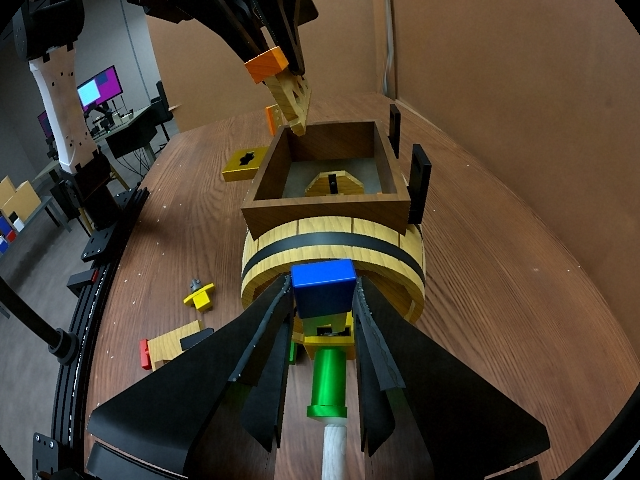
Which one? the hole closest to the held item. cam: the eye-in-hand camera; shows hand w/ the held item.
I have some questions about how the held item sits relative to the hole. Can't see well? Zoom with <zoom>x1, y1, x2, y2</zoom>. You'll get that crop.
<zoom>260, 250, 390, 380</zoom>
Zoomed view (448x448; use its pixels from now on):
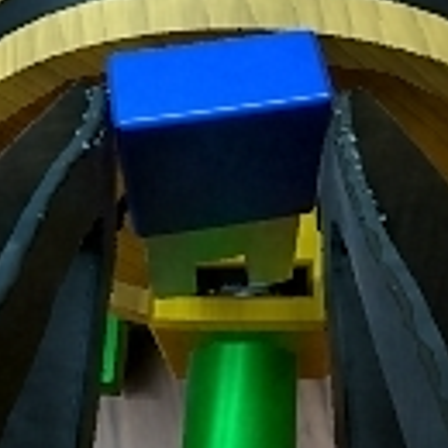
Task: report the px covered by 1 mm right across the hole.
6.6
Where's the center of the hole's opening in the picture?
[239, 279]
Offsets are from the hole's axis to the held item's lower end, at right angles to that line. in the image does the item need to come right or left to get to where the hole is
right
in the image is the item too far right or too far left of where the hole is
too far left
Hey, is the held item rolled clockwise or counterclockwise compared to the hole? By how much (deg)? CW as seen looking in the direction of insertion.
counterclockwise, 12°
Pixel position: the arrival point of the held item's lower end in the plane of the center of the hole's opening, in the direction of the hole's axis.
[224, 300]
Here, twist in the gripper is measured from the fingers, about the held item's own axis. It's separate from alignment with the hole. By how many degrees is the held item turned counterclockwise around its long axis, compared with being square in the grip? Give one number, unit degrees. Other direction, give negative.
11
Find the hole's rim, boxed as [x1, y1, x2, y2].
[169, 262, 309, 294]
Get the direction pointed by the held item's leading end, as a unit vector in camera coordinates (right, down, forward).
[0.02, 0.70, 0.71]
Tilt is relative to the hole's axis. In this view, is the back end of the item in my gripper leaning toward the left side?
No
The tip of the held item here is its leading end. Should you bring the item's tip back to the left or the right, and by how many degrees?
The right, 5°
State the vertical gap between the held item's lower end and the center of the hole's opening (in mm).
5.8 mm
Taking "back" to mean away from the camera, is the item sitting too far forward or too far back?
too far forward
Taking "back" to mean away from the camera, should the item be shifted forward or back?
back
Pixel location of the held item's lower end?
[221, 285]
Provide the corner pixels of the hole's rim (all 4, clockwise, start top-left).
[171, 262], [309, 262], [309, 294], [169, 294]
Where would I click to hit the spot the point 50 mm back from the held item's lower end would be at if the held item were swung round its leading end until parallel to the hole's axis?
[174, 84]
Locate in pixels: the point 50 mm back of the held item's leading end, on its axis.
[218, 78]
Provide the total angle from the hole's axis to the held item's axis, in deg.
5°
